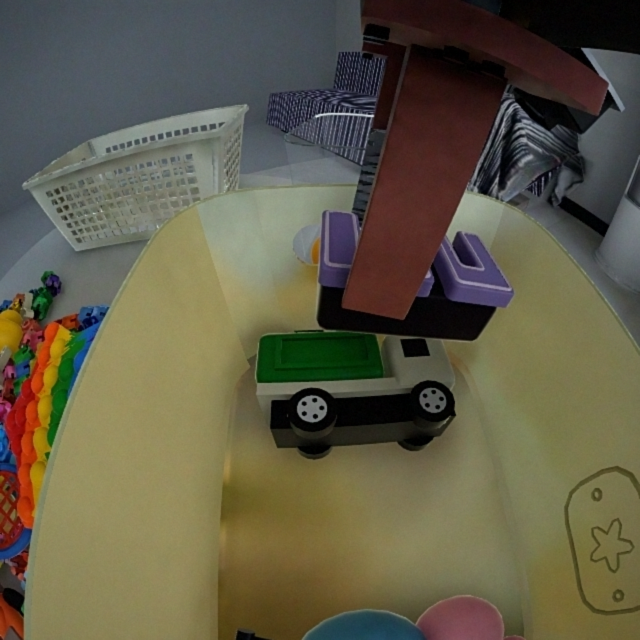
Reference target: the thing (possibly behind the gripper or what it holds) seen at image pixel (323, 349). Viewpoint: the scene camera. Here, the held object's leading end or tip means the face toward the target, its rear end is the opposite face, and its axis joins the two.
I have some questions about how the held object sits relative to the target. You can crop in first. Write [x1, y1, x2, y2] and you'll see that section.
[200, 180, 530, 510]
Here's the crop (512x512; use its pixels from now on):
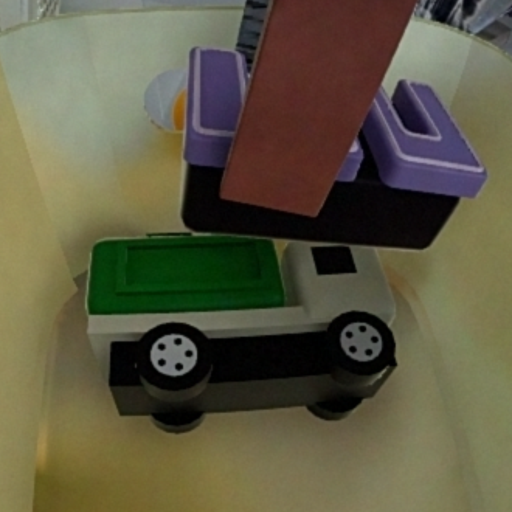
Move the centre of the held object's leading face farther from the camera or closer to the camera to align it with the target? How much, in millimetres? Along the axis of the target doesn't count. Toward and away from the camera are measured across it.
closer, 6.2 mm
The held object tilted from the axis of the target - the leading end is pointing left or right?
left
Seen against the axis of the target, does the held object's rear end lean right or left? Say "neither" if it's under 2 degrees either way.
right
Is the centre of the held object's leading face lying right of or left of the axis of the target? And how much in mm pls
right, 28.5 mm
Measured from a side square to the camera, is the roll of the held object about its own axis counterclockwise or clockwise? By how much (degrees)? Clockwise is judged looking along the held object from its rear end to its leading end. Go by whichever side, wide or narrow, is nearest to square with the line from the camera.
counterclockwise, 22 degrees
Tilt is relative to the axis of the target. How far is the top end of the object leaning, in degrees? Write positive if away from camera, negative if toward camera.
+2°
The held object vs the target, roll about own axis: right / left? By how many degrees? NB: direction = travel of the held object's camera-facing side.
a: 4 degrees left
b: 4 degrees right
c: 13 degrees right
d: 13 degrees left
a
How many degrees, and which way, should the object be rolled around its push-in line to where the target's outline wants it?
4° counterclockwise.
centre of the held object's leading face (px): (303, 195)
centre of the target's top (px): (192, 262)
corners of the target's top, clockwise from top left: (117, 239), (262, 234), (272, 286), (114, 292)
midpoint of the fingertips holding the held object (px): (268, 122)
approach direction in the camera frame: [0.01, 0.69, 0.73]
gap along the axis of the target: 26.3 mm
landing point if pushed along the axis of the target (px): (288, 258)
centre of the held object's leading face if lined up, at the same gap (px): (192, 198)
